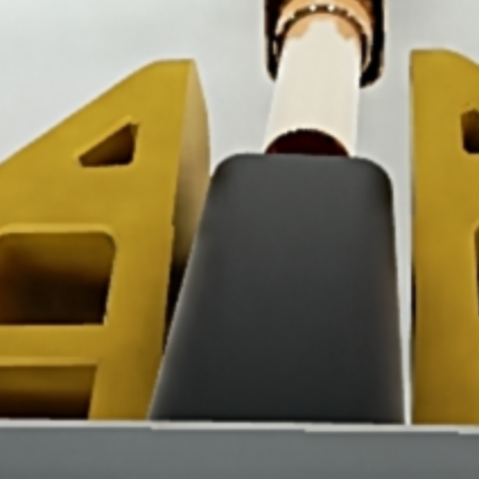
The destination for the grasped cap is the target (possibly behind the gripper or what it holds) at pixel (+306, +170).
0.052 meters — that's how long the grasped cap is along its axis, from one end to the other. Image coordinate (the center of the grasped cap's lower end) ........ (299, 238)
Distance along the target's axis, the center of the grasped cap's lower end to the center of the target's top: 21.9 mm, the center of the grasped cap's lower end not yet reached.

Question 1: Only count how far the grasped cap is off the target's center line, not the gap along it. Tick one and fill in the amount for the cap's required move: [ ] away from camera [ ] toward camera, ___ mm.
Away from camera, 4.5 mm
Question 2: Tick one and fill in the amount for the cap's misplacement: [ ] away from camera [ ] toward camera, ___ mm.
Toward camera, 4.5 mm
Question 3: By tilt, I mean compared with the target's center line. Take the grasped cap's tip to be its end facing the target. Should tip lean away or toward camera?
toward
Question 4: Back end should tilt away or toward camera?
away
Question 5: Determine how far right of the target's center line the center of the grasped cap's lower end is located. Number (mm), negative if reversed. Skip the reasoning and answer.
0.1
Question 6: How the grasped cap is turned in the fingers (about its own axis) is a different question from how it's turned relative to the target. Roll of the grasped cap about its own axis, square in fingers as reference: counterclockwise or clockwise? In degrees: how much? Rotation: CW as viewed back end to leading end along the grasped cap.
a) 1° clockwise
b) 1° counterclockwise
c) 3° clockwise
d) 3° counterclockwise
c
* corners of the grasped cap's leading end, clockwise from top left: (209, 151), (395, 158), (386, 323), (209, 313)
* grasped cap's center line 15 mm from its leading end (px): (290, 326)
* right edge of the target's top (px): (354, 176)
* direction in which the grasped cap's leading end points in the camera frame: [0.13, -0.35, 0.93]
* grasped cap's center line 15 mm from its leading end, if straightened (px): (286, 338)
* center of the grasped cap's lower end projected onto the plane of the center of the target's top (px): (313, 128)
